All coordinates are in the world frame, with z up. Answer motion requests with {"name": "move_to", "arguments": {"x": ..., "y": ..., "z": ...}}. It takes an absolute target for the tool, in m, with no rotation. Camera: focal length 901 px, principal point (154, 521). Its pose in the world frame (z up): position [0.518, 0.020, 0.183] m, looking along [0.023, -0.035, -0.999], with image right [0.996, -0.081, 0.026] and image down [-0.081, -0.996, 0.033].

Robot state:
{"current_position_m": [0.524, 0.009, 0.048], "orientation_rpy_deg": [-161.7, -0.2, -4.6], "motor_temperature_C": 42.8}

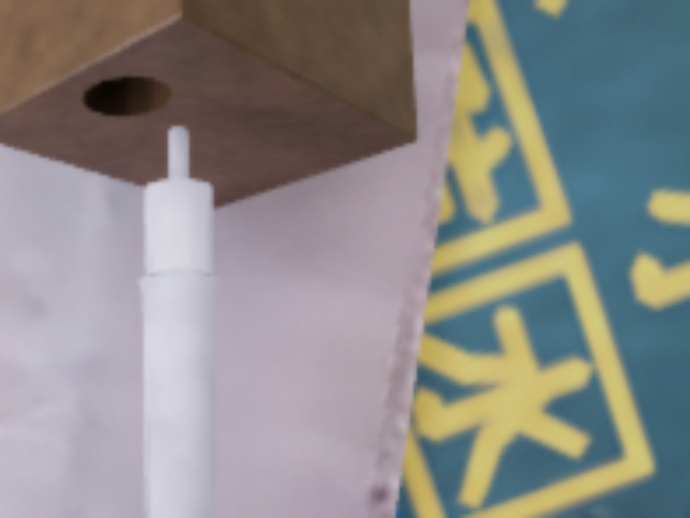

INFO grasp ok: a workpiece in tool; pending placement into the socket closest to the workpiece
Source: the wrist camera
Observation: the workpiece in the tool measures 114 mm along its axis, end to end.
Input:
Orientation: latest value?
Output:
[-161.7, -0.2, -4.6]

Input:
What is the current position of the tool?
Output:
[0.524, 0.009, 0.048]
